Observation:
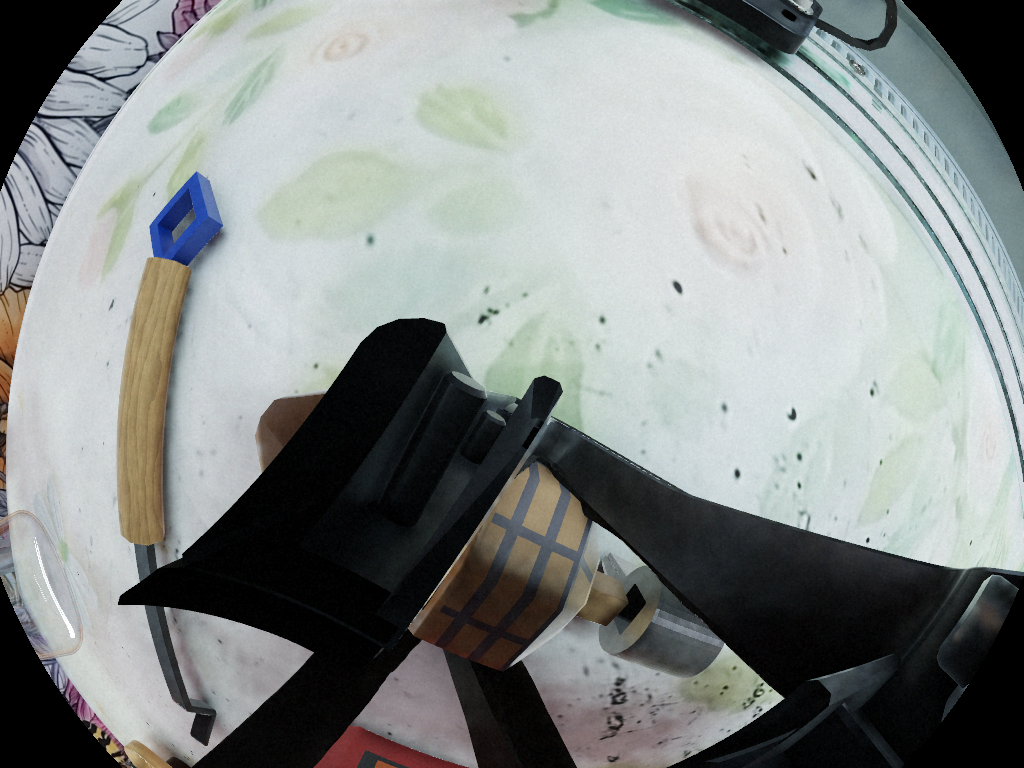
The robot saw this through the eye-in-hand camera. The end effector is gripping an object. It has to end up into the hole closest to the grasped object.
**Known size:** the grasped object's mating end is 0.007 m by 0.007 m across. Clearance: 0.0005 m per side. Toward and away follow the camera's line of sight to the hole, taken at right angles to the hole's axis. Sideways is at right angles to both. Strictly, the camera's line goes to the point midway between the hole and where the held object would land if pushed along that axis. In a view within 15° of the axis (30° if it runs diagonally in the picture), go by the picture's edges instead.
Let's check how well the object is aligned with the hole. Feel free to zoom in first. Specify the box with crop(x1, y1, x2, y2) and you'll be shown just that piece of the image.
crop(460, 480, 670, 690)
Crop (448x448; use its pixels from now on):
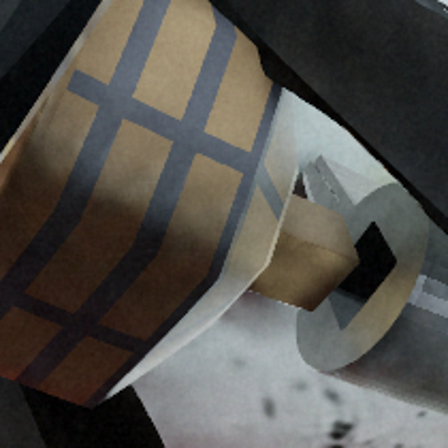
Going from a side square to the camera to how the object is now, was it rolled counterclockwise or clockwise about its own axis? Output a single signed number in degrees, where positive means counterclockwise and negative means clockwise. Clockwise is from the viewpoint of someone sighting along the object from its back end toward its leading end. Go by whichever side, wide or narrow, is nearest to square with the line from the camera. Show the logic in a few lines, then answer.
Across its leading end, its midline runs from (305,288) to (353,236)
Square to the camera, that would run from (313,298) to (344,228)
So it's rolled about 32° clockwise
So: -32
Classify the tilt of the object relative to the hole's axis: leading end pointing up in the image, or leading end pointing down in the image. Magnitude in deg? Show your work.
Leading end at (329,263)
20 mm back along its center line: (134,184)
If it were straight, that would be at (134,168)
The difference has a component of 13.6 px down in the image
At about 11.96 px/mm, that's 13.6 / 11.96 = 1.1 mm
Its back end leans asin(1.1 / 20) = 3° that way, so its leading end points up in the image
So: up, 3°
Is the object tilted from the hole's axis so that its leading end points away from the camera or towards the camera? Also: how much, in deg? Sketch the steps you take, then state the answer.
If it were straight, the object would be seen about 63° from end-on
It's seen about 57° from end-on
Its back end leans 63 - 57 = 6° towards the camera, so its leading end points away from the camera
So: away, 6°
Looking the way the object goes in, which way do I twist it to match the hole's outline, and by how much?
Counterclockwise, 8°
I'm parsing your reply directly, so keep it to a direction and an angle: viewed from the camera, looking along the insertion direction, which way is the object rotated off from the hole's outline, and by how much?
clockwise 8°
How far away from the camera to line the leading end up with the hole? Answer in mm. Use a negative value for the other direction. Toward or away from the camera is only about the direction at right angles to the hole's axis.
-2.3
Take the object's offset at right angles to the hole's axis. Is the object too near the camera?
No
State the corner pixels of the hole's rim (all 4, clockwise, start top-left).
(373,219), (398,262), (341,332), (323,285)
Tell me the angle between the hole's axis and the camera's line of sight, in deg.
61°
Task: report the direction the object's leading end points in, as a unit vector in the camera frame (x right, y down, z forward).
[0.86, 0.50, 0.07]
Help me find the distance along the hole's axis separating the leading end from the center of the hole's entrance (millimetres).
2.0 mm
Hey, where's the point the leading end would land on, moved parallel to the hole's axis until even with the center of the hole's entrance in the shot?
(346,271)
